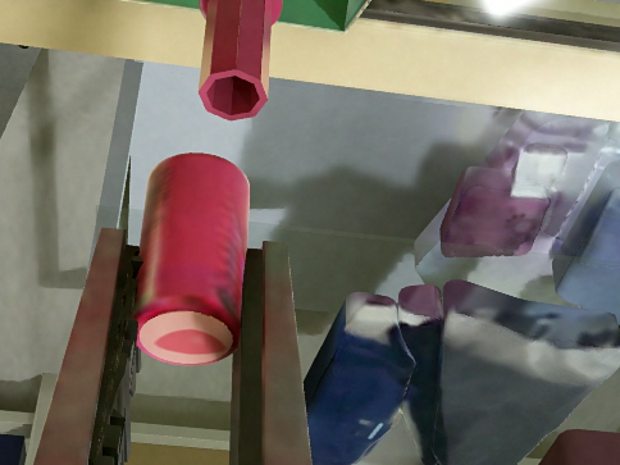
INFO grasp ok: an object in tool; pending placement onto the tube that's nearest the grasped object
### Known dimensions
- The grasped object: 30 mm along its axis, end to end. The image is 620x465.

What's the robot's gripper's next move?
Shift the object 5 mm to the right and 4 mm further from the camera. Then slide it straight on.
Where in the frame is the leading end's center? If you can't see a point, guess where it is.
(198, 186)
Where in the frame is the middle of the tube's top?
(233, 95)
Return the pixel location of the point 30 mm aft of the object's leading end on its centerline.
(186, 337)
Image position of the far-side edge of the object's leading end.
(196, 218)
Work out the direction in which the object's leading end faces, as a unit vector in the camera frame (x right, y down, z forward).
[0.02, -0.78, 0.62]
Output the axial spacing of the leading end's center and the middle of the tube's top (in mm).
27 mm
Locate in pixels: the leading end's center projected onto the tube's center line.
(224, 204)
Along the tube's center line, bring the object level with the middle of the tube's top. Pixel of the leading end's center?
(209, 77)
